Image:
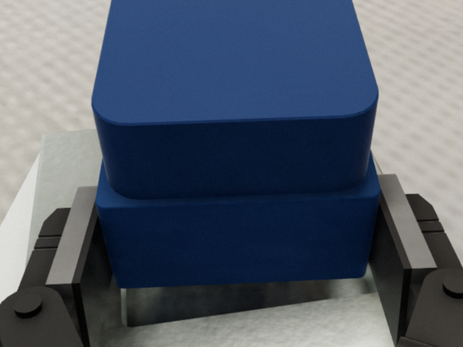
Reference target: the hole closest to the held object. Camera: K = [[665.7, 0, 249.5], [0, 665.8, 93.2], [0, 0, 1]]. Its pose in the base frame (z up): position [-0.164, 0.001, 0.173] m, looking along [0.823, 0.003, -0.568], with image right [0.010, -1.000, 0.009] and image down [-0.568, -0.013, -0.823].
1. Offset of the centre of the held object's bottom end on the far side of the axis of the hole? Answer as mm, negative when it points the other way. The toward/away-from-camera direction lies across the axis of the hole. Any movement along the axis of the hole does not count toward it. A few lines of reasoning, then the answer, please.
Bottom at [237, 186], hole at [238, 211]
Gap along the axis ≈ 7.3 mm
Pushed straight in, it lands at [237, 205]
Its miss has a component of 6.7 px away from the camera
Scale that way ≈ 2.44 px/mm
Offset = 6.7 / 2.44 = 2.7 mm
So: +2.7
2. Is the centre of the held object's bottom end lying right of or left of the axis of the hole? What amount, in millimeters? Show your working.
Bottom at [237, 186], hole at [238, 211]
Gap along the axis ≈ 7.3 mm
Pushed straight in, it lands at [237, 205]
Its miss has a component of 1.5 px left
Scale that way ≈ 3.43 px/mm
Offset = 1.5 / 3.43 = 0.4 mm
So: left, 0.4 mm
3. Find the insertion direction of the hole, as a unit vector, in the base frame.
[0.00, 0.00, -1.00]
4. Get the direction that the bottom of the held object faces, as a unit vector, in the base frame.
[0.11, -0.01, -0.99]
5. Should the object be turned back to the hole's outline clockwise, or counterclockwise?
counterclockwise
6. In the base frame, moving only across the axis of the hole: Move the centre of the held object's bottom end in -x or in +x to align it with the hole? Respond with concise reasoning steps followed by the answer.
Move right ≈ 0.4 mm, along [0.03, -1.00, 0.00]
Move away from the camera ≈ -2.8 mm, along [1.00, 0.03, 0.00]
x: 0.4 × 0.03 + -2.8 × 1.0 = -2.8 mm
So: -x
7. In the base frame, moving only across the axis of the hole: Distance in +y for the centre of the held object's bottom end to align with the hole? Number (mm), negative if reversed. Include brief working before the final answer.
Move right ≈ 0.4 mm, along [0.03, -1.00, 0.00]
Move away from the camera ≈ -2.8 mm, along [1.00, 0.03, 0.00]
y: 0.4 × -1.0 + -2.8 × 0.03 = -0.5 mm
So: -0.5
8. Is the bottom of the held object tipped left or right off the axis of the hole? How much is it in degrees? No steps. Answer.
right, 1°
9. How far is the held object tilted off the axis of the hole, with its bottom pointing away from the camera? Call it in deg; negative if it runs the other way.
+6
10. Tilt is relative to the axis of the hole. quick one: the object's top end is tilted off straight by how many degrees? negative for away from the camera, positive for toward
+6°
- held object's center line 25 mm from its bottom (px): [235, 123]
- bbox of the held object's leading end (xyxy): [113, 108, 367, 289]
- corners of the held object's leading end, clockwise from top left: [135, 115], [332, 108], [367, 277], [113, 289]
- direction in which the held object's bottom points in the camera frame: [0.01, 0.76, 0.66]
